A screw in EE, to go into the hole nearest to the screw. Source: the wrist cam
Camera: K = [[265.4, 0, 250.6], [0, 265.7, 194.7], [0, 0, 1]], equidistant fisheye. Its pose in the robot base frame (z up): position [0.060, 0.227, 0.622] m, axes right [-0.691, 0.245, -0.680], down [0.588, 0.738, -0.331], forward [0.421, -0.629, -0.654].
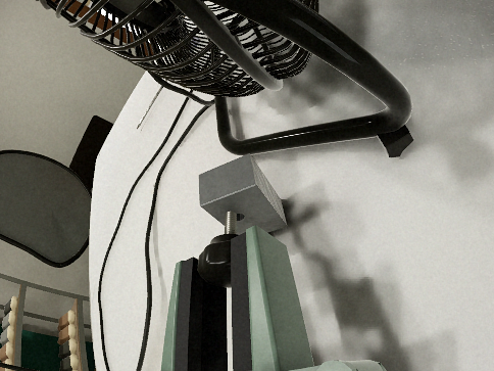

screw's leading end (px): (230, 214)
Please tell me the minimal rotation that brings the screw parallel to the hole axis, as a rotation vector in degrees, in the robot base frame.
[-10, 2, -1]
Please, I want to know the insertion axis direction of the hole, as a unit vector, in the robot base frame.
[-0.14, -0.99, 0.00]
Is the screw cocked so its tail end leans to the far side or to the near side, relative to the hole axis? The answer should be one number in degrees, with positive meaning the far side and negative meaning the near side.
-8
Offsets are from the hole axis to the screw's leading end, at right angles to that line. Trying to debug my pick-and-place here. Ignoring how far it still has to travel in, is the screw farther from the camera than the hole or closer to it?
Closer
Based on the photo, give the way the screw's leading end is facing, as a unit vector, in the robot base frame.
[-0.12, -0.98, -0.18]
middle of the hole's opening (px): (237, 217)
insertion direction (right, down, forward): [-0.14, -0.81, 0.56]
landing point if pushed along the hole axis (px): (230, 212)
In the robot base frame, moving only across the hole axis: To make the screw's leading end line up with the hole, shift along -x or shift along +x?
+x
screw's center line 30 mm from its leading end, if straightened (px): (238, 273)
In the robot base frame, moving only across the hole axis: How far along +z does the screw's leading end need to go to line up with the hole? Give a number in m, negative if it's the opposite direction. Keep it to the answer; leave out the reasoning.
-0.0065
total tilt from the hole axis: 11°
